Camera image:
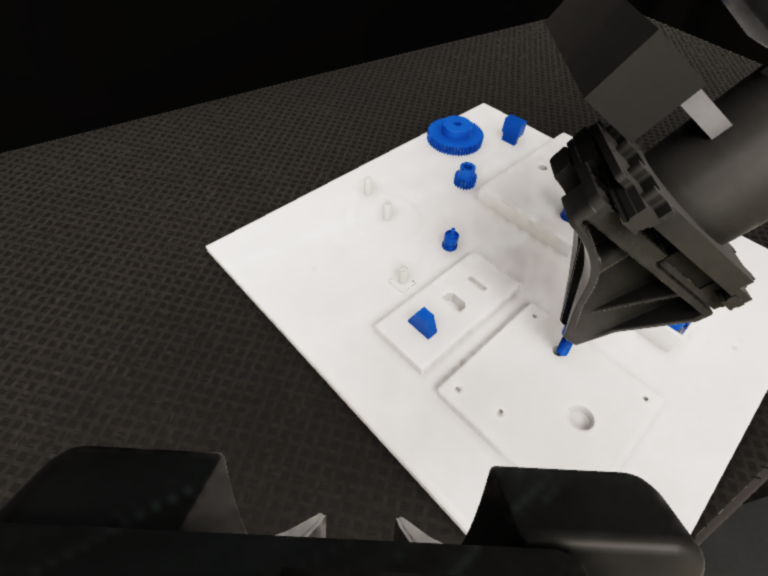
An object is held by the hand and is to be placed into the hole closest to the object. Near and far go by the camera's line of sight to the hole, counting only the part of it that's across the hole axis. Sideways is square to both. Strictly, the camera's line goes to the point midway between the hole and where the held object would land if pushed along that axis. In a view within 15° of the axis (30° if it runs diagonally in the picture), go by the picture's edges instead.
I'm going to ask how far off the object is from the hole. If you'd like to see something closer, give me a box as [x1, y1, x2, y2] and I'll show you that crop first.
[510, 310, 610, 410]
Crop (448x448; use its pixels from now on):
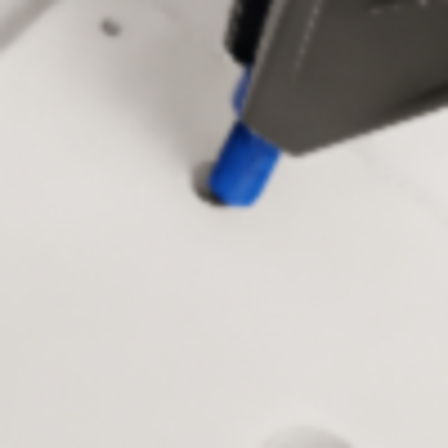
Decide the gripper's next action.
Swing the object's top 5.5° to the right and 3.2° toward the viewer, pivoting on its lower end. Shift the object 2.4 mm to the left and 3.0 mm away from the viewer. Then guide it straight in.
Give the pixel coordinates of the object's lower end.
[233, 187]
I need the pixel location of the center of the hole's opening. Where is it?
[216, 183]
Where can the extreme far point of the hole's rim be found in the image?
[228, 166]
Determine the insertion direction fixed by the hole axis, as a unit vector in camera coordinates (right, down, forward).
[-0.04, 0.62, 0.78]
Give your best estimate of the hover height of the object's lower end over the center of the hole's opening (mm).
5.3
